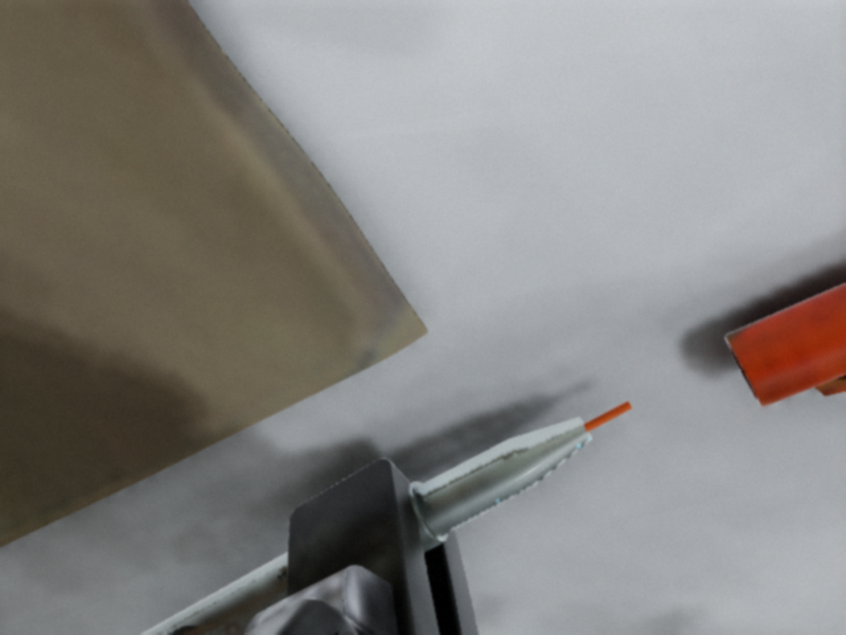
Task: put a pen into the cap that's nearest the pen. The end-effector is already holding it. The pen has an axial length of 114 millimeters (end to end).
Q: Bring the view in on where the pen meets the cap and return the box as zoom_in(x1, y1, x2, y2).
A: zoom_in(416, 200, 846, 630)
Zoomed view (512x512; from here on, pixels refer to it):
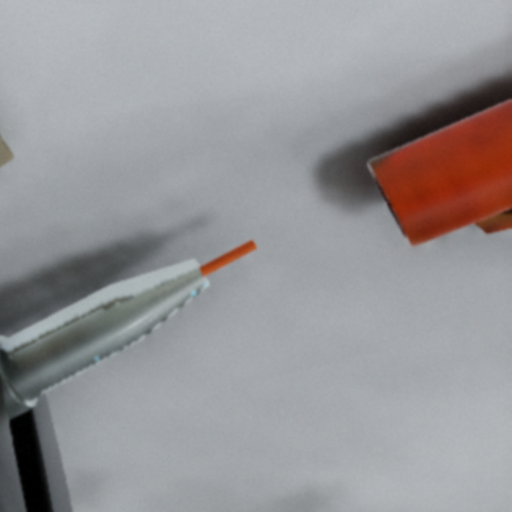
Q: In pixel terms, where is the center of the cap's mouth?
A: (388, 204)
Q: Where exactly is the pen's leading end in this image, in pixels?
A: (254, 243)
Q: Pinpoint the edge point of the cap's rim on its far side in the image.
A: (387, 204)
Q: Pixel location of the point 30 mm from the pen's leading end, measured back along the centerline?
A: (64, 345)
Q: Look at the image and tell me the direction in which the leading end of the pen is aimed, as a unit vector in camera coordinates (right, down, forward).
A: [0.83, -0.51, -0.22]
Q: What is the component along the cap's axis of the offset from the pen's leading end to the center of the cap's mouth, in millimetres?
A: 17.3 mm
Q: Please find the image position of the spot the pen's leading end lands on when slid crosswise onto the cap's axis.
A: (264, 255)
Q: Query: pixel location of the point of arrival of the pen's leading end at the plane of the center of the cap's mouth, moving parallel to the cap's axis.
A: (382, 189)
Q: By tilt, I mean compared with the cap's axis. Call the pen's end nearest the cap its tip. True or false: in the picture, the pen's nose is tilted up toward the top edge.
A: True
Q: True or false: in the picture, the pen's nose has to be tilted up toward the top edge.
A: False
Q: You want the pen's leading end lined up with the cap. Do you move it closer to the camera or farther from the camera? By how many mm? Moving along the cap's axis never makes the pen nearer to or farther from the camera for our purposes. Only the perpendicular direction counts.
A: Unclear from this view: somewhere between 7.0 mm closer and 16.0 mm farther. A closer look or another angle would help.
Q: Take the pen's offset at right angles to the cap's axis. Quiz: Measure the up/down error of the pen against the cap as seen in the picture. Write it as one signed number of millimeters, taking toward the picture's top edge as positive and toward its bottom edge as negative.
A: +1.9 mm
